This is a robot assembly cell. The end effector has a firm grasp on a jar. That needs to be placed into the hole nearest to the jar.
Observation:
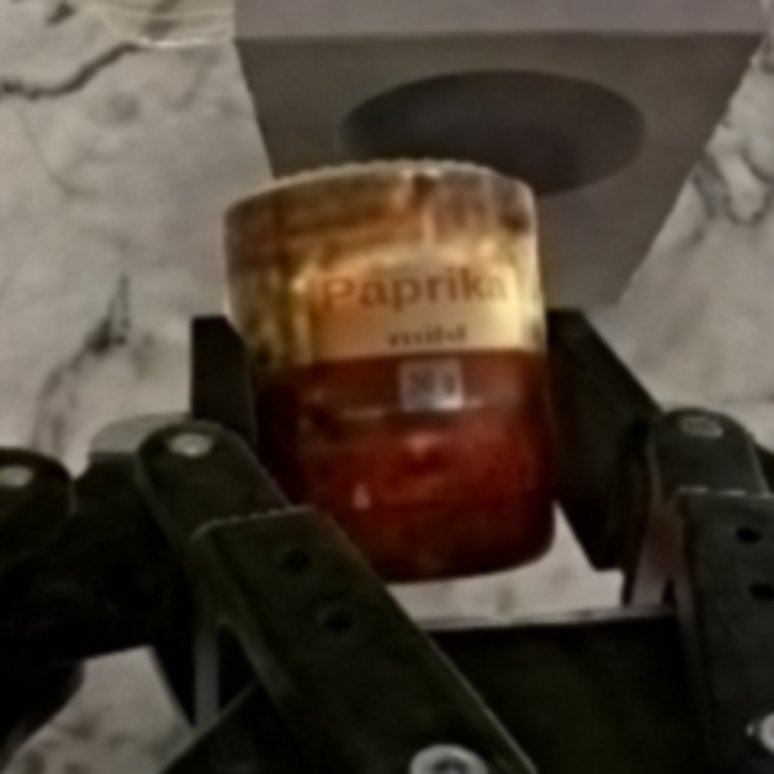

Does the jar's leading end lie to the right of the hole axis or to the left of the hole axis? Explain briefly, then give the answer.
Leading end at x=374, y=189, hole at x=491, y=143
Gap along the axis ≈ 7.2 mm
Pushed straight in, it lands at x=373, y=144
Its miss has a component of 118.3 px left
Scale that way ≈ 6.81 px/mm
Offset = 118.3 / 6.81 = 17.4 mm
Answer: left
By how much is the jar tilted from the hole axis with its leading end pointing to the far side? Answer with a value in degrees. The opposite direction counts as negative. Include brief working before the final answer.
If it were straight, the jar would be seen about 68° from end-on
It's seen about 77° from end-on
Its tail end leans 77 - 68 = 9° to the far side, so its leading end points to the near side
Answer: -9
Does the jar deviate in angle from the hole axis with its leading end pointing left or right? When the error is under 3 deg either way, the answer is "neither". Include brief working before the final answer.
Leading end at x=374, y=189
50 mm back along its center line: x=403, y=539
If it were straight, that would be at x=374, y=539
The difference has a component of 27.2 px right
At about 7.29 px/mm, that's 27.2 / 7.29 = 3.7 mm
Its tail end leans asin(3.7 / 50) = 4° that way, so its leading end points left
Answer: left
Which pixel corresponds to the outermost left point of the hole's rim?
x=333, y=148
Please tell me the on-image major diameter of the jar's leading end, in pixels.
268 px
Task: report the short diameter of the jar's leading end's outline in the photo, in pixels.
62 px
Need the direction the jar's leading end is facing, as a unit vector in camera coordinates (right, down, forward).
[-0.07, -0.99, 0.13]
